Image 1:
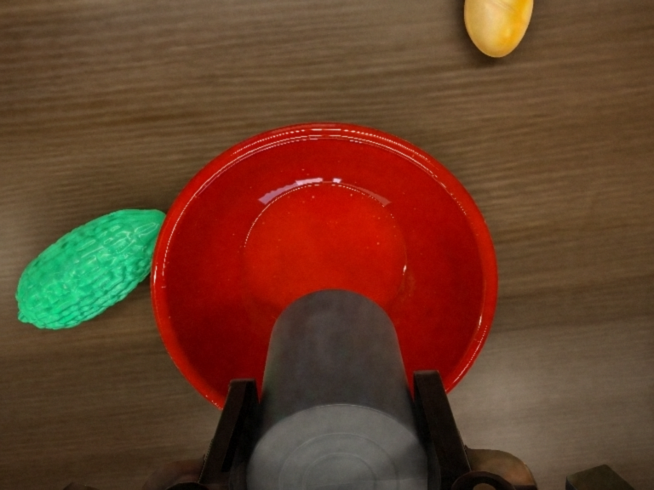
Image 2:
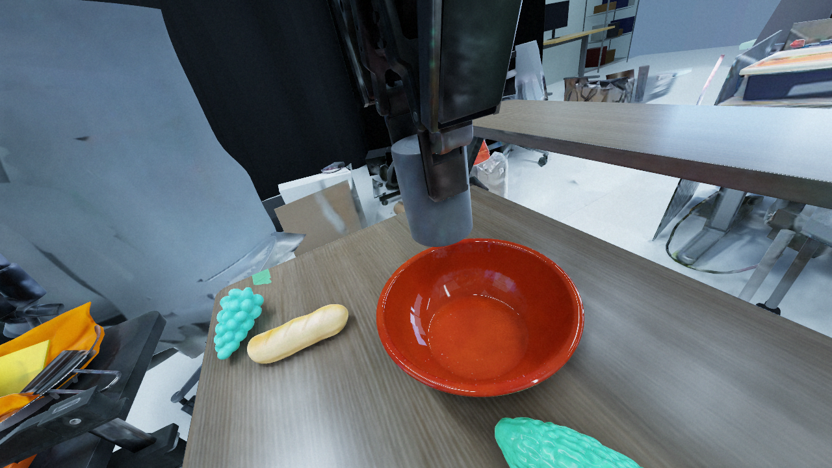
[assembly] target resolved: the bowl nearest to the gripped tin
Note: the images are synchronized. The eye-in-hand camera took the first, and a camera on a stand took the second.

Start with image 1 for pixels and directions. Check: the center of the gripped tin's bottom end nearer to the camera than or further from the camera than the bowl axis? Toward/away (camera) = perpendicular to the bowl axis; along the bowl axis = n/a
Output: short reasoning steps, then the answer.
Image 1: leading end at (334, 346), bowl at (324, 300)
Image 2: leading end at (441, 228), bowl at (470, 293)
Let g be the gap along the axis, d the offset away from image 1's camera, and s the offset to the right in image 1
s ≈ 3.3 mm
In image 1 it looks 15.3 mm out along the axis: 0.42 g + 0.91 d - 0.01 s = 15.3
In image 2 it looks 44.7 mm out along the axis: 0.7 g + 0.32 d + 0.64 s = 44.7
Solving: g = 67.3 mm, d = -14.2 mm
Final answer: Nearer
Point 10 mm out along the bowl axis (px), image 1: (324, 310)
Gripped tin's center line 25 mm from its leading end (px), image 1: (335, 391)
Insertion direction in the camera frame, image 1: [-0.01, -0.33, 0.95]
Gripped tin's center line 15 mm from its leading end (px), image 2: (438, 209)
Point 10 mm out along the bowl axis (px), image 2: (469, 284)
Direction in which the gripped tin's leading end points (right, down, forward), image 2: [0.18, 0.83, 0.53]
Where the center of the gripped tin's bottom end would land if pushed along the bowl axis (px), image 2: (453, 297)
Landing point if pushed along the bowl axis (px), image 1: (331, 270)
